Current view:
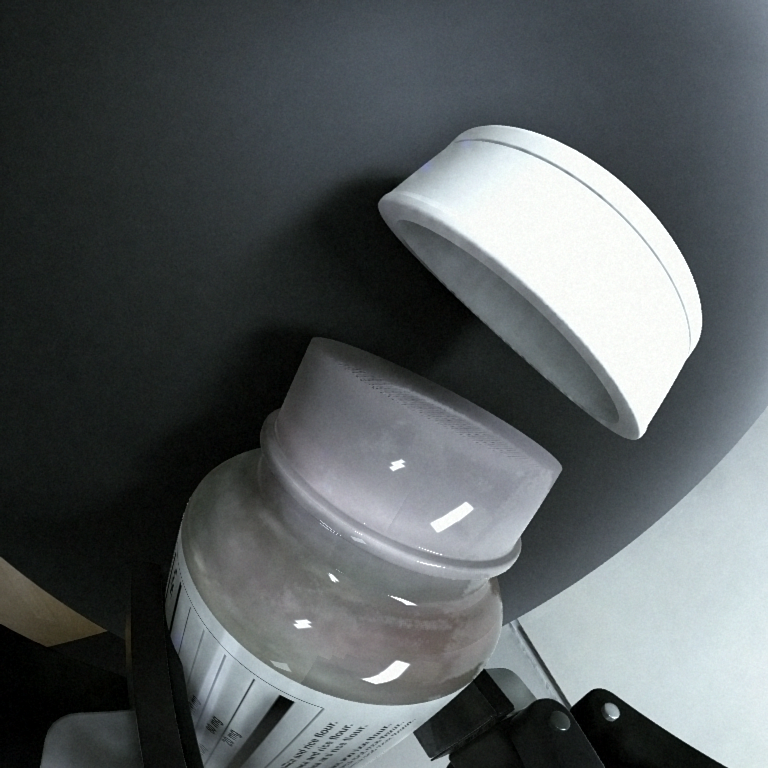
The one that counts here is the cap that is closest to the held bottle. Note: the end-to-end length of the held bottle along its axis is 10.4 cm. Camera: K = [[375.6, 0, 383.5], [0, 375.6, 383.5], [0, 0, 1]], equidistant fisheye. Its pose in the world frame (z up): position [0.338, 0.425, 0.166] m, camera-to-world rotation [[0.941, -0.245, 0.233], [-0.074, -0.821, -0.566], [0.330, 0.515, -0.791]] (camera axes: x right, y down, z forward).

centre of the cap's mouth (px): [506, 322]
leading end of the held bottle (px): [440, 398]
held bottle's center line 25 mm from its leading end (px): [357, 548]
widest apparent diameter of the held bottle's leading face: 281 px
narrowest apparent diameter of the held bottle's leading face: 35 px
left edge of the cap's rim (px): [399, 232]
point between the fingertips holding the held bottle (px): [278, 605]
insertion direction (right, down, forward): [0.65, -0.73, -0.20]
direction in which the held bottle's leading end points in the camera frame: [0.44, -0.89, -0.15]
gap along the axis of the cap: 12.6 mm
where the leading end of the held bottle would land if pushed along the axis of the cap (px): [506, 324]

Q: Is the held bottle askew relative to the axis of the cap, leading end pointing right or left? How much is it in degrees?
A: 15 degrees left

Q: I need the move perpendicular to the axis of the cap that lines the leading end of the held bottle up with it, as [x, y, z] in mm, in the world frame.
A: [-0.8, 0.9, 1.0]

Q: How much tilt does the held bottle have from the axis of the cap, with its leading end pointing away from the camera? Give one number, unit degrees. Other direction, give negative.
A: 1

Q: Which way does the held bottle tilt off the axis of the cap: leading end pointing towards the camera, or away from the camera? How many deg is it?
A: 1 degree away

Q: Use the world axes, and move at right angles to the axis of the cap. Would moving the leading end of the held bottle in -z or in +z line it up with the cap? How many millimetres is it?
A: 1.0 mm +z
